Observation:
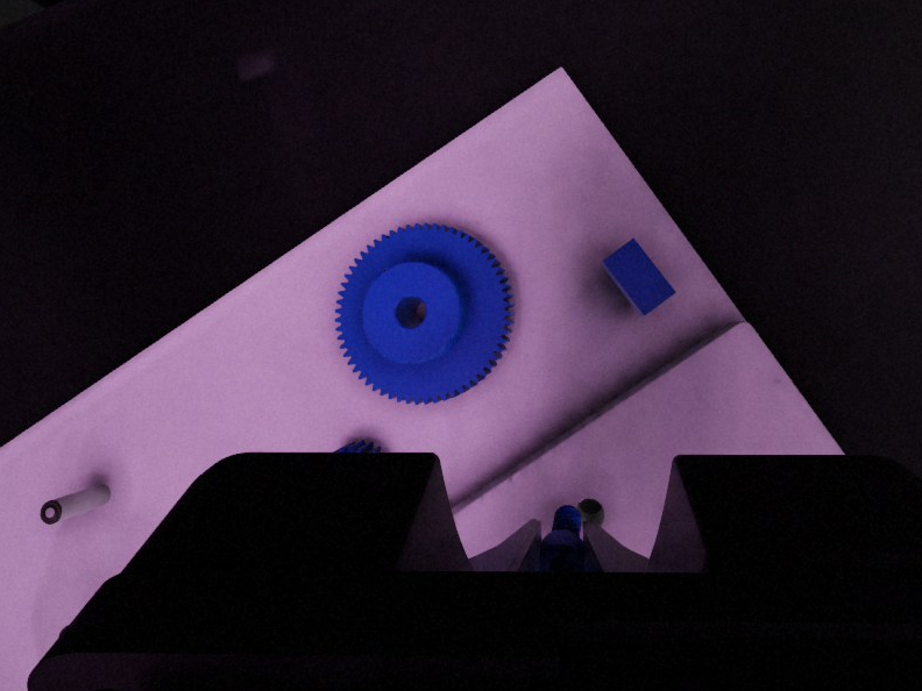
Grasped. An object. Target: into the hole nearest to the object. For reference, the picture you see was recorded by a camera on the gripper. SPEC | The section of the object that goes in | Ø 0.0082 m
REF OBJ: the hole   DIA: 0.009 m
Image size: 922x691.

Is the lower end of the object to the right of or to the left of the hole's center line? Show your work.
Leading end at (567, 518), hole at (589, 514)
Gap along the axis ≈ 6.9 mm
Pushed straight in, it lands at (569, 510)
Its miss has a component of 20.5 px to the left
Scale that way ≈ 3.21 px/mm
Offset = 20.5 / 3.21 = 6.4 mm
Answer: left
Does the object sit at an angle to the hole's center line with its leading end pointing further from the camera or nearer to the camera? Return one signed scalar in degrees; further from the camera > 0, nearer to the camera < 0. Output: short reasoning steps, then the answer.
If it were straight, the object would be seen about 20° from end-on
It's seen about 25° from end-on
Its tail end leans 25 - 20 = 5° further from the camera, so its leading end points nearer to the camera
Answer: -5
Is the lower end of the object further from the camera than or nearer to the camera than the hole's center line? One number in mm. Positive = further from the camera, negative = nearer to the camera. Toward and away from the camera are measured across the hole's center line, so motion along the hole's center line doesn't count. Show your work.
Leading end at (567, 518), hole at (589, 514)
Gap along the axis ≈ 6.9 mm
Pushed straight in, it lands at (569, 510)
Its miss has a component of 0.3 px nearer to the camera
Scale that way ≈ 3.33 px/mm
Offset = 0.3 / 3.33 = 0.1 mm
Answer: -0.1
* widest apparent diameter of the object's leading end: 28 px
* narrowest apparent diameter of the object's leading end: 26 px
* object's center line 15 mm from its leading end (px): (563, 543)
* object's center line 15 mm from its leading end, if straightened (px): (564, 537)
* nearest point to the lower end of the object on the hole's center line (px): (588, 522)
